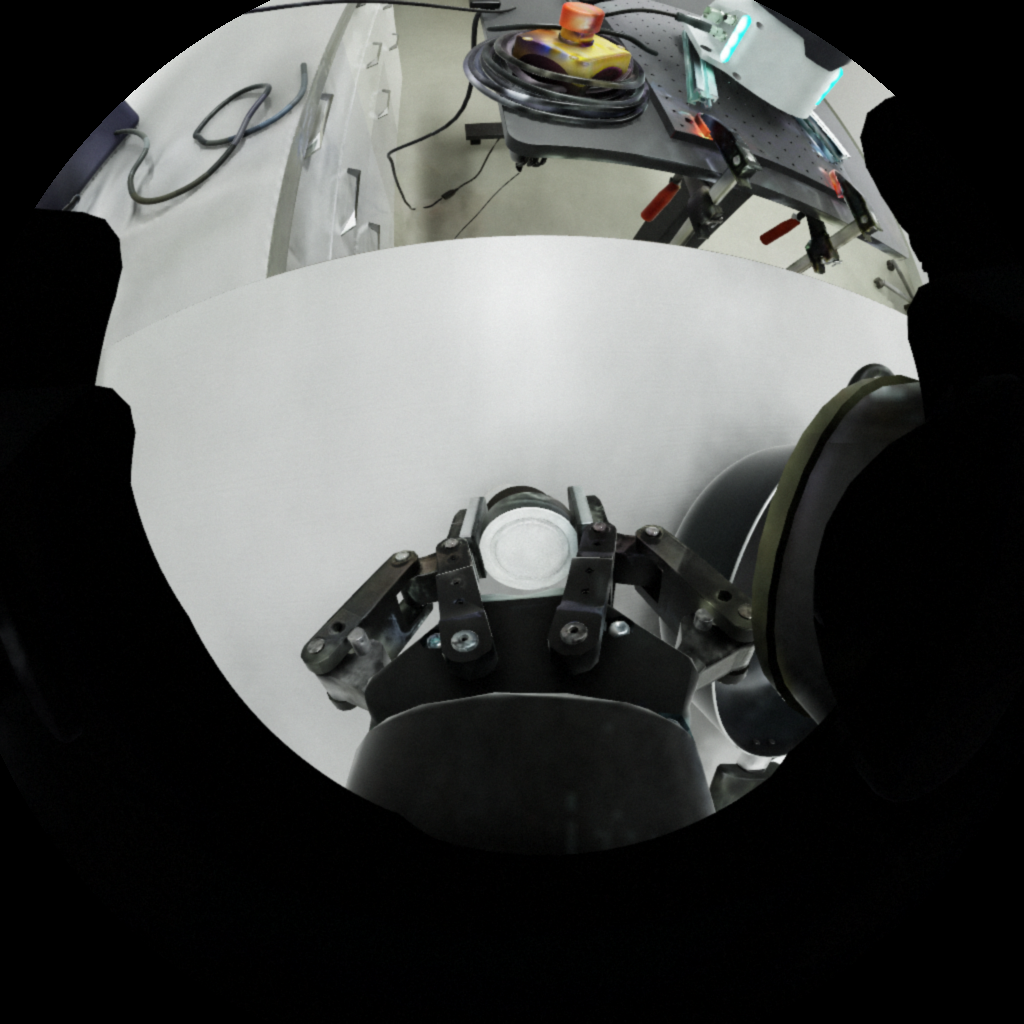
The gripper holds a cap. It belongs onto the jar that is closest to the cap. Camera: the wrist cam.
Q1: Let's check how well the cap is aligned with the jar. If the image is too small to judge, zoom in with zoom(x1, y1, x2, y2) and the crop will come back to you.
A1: zoom(440, 430, 610, 600)
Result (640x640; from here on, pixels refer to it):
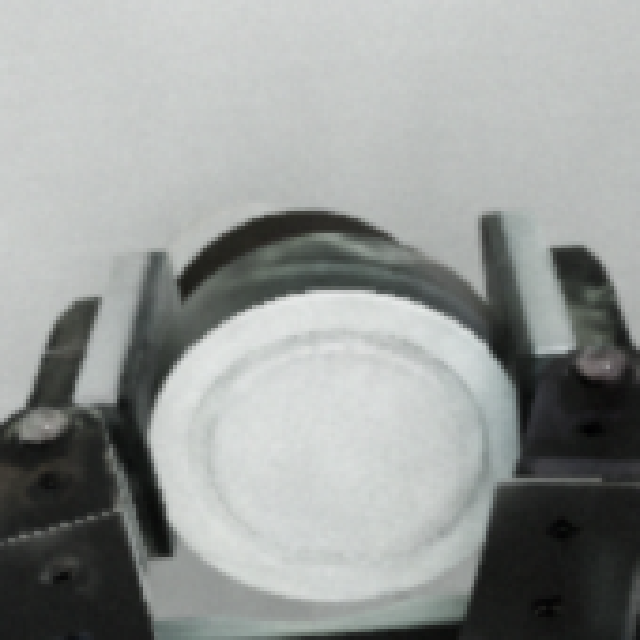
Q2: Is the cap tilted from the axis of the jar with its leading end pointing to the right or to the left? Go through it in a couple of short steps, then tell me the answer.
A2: Leading end at (333, 392)
10 mm back along its center line: (336, 444)
If it were straight, that would be at (346, 405)
The difference has a component of 8.5 px to the left
At about 9.29 px/mm, that's 8.5 / 9.29 = 0.9 mm
Its rear end leans asin(0.9 / 10) = 5° that way, so its leading end points to the right
Final answer: Right
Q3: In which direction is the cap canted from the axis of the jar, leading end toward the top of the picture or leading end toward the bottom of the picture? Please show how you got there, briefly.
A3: Leading end at (333, 392)
10 mm back along its center line: (336, 444)
If it were straight, that would be at (346, 405)
The difference has a component of 40.5 px toward the bottom of the picture
At about 9.26 px/mm, that's 40.5 / 9.26 = 4.4 mm
Its rear end leans asin(4.4 / 10) = 26° that way, so its leading end points toward the top of the picture
Final answer: Up
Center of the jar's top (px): (305, 364)
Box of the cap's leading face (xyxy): [154, 233, 510, 531]
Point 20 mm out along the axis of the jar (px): (325, 385)
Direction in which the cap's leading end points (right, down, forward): [0.01, -0.51, 0.86]
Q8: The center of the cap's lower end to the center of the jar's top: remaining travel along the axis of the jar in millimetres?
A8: Can't tell exactly from nearly end-on: about 23 to 43 mm. A look from the side would help.
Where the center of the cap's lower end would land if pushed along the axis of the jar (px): (306, 365)
